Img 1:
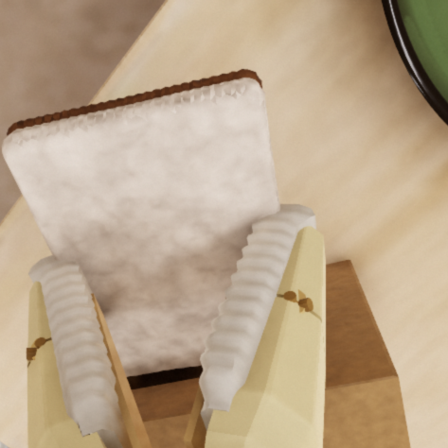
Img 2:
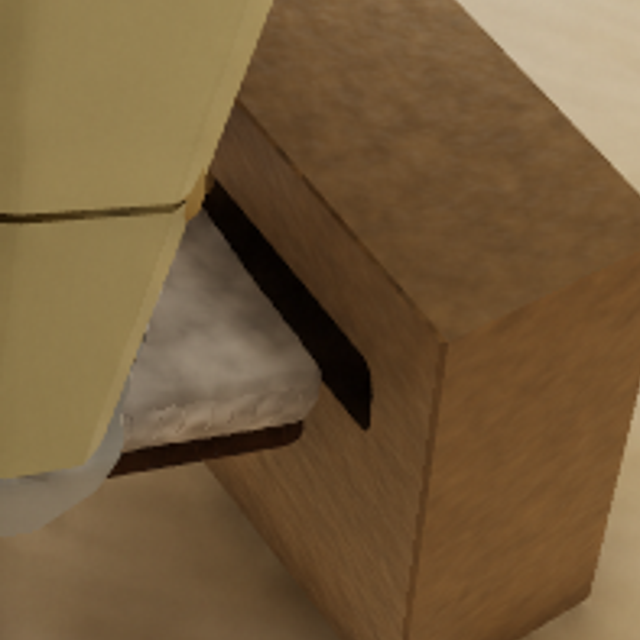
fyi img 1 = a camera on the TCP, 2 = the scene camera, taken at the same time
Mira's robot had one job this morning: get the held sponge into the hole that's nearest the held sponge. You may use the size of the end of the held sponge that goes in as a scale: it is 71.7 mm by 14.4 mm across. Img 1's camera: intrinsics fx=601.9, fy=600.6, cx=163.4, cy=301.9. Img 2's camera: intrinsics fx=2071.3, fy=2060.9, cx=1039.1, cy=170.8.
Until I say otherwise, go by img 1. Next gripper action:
Swing the held sponge's back end 21° away from the viewer, pivoting on its leading end. Then guide it straight in.
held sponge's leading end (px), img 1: (203, 354)
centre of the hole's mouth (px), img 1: (207, 364)
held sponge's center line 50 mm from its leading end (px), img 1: (173, 259)
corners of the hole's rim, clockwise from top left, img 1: (122, 370), (301, 334), (305, 357), (113, 393)
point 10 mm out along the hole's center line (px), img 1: (200, 342)
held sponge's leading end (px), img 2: (211, 252)
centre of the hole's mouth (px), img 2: (236, 240)
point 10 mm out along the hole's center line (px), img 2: (174, 265)
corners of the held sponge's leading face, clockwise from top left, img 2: (122, 80), (337, 373), (306, 438), (97, 144)
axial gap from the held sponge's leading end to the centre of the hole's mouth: 4.3 mm
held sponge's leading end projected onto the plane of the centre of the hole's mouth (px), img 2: (237, 242)
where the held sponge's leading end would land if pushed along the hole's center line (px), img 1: (206, 364)
